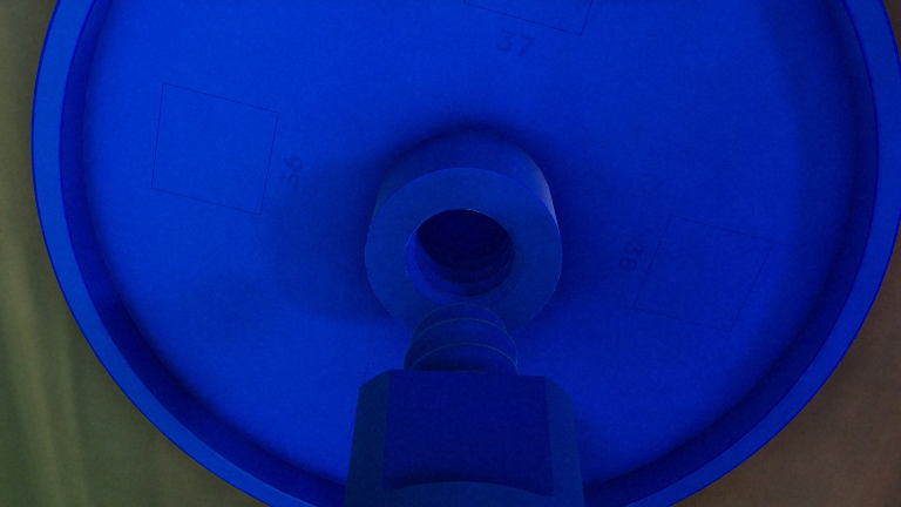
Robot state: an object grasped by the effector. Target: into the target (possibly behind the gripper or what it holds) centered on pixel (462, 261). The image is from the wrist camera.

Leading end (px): (461, 330)
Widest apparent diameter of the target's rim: 118 px
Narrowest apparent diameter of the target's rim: 104 px
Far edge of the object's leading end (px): (460, 360)
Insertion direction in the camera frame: [0.02, -0.44, 0.90]
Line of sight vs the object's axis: 46°
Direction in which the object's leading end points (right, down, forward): [0.01, -0.65, 0.76]
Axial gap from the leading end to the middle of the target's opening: 2.15 cm
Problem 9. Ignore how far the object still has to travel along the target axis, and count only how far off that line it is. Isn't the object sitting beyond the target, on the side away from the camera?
Yes
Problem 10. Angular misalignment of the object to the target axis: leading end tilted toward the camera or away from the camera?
Toward
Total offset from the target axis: 0.45 cm
